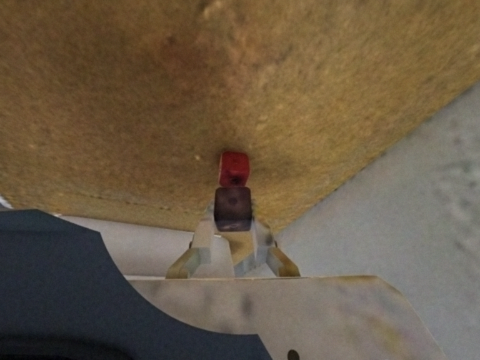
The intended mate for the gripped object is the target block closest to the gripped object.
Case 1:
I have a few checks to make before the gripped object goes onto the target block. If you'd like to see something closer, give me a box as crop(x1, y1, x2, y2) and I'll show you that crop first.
crop(170, 130, 280, 240)
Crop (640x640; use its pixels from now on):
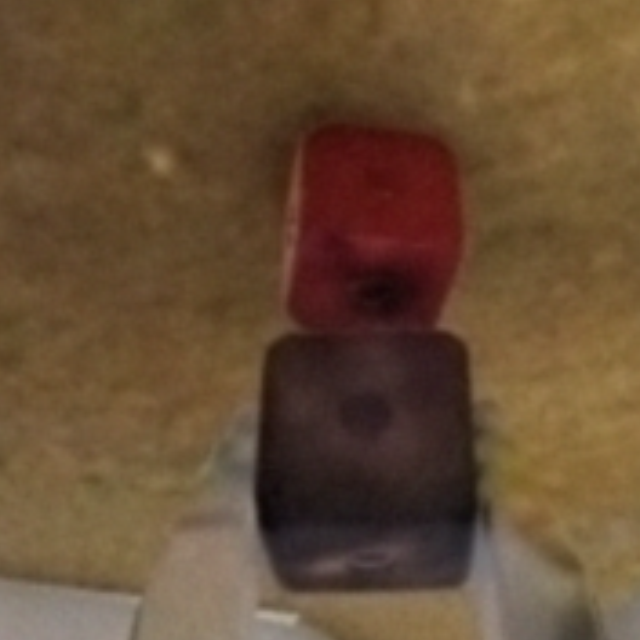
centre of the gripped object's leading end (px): [369, 376]
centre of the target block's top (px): [371, 294]
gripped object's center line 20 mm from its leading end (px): [369, 474]
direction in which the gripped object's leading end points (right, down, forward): [-0.02, -0.81, 0.58]
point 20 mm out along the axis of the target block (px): [373, 376]
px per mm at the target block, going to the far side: 3.2
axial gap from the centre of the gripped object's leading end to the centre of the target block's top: 21.4 mm
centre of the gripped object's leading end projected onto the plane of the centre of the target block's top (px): [367, 288]
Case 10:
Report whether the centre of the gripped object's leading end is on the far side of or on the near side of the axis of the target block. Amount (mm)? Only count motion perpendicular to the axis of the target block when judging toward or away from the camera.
1.9 mm to the near side
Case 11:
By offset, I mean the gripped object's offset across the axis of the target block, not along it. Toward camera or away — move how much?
1.9 mm away from the camera.
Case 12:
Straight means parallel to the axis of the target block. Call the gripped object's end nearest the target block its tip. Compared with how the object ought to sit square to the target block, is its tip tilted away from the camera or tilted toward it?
Toward it
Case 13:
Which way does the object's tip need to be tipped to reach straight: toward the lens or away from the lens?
Away from the lens, by 4°.
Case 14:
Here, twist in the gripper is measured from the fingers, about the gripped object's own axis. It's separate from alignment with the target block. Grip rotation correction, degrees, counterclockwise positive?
-3°
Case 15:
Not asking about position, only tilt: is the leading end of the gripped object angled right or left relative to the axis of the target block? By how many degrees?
1 degree right
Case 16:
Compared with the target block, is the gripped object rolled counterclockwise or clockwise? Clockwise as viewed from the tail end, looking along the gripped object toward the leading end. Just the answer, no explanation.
counterclockwise
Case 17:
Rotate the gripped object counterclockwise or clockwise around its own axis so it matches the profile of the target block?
clockwise
